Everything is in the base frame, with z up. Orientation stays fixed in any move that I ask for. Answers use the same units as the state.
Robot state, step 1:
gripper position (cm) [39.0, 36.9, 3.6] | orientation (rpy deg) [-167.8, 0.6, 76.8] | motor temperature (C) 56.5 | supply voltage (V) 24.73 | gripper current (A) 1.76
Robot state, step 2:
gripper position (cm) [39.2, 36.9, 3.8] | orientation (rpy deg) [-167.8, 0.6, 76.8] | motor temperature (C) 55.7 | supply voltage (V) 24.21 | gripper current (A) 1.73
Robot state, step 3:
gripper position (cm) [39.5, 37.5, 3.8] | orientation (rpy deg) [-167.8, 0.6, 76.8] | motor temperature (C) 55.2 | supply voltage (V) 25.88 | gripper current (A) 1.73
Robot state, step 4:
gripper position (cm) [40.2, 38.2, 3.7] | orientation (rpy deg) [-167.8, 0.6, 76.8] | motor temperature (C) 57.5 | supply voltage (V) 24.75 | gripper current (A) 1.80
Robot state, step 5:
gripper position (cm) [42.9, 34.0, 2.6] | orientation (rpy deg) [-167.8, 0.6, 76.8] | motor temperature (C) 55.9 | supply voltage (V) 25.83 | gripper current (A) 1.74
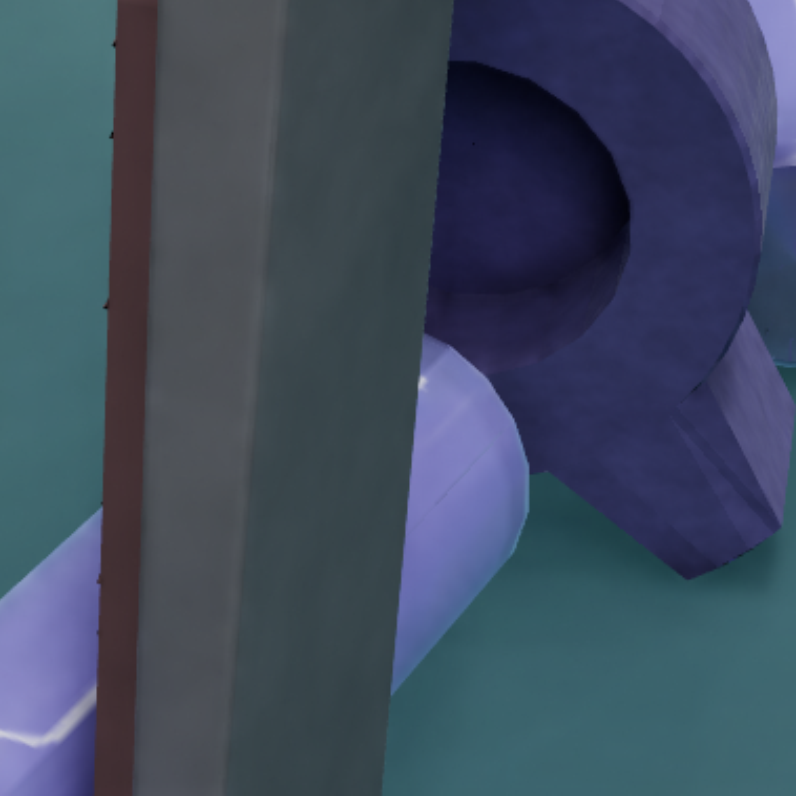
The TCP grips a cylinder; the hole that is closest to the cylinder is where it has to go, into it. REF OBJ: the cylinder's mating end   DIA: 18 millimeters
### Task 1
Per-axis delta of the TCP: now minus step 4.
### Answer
[2.7, -4.2, -1.1]
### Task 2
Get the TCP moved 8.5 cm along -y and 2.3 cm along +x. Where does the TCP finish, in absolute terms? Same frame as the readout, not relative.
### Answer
[45.2, 25.5, 2.6]
